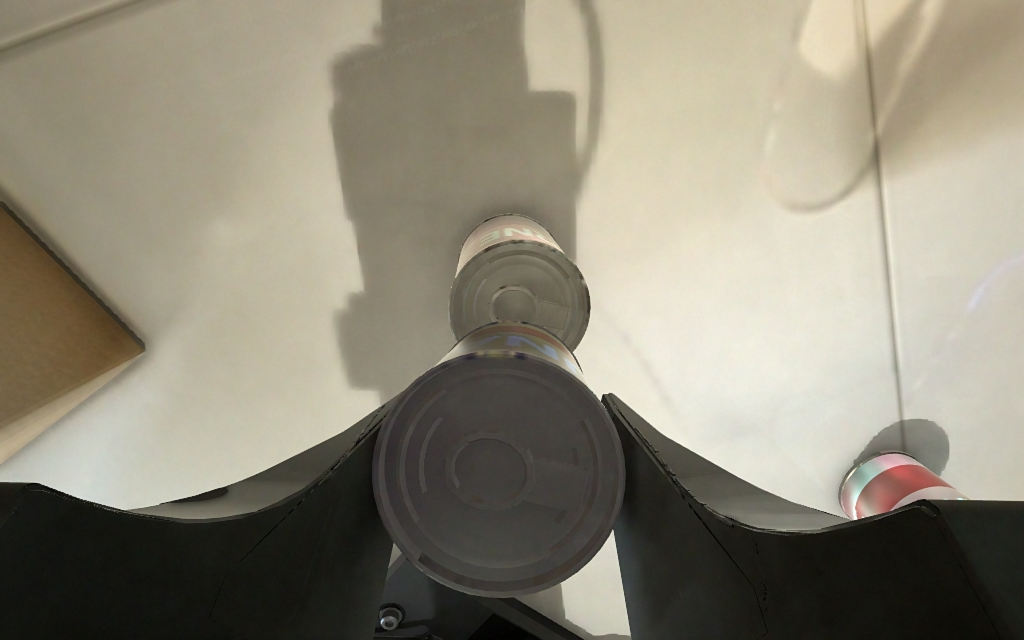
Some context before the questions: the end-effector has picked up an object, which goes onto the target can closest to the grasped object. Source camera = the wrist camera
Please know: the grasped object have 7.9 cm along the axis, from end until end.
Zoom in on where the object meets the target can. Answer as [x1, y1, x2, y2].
[170, 30, 780, 640]
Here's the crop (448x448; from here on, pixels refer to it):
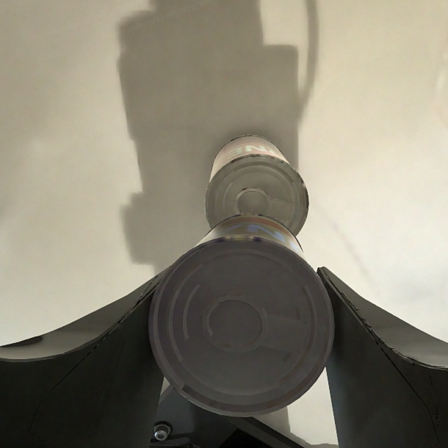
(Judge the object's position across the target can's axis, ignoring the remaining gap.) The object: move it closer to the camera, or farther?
Closer
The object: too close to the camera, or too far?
Too far
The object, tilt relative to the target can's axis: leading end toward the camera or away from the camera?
Away
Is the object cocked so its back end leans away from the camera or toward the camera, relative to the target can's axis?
Toward
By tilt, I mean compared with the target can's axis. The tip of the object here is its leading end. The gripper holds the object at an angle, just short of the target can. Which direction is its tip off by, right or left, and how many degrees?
Right, 3 degrees
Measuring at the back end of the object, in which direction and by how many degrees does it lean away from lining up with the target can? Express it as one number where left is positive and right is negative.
+3°
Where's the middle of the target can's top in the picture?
[256, 206]
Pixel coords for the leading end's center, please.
[250, 267]
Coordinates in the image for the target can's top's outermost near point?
[248, 154]
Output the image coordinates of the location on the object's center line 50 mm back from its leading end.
[246, 297]
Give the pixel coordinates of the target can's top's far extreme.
[264, 254]
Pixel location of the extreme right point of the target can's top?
[309, 197]
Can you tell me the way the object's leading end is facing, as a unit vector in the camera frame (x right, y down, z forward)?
[0.03, -0.08, 1.00]
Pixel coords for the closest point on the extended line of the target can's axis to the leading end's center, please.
[259, 216]
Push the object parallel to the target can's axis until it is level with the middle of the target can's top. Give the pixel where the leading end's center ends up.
[248, 254]
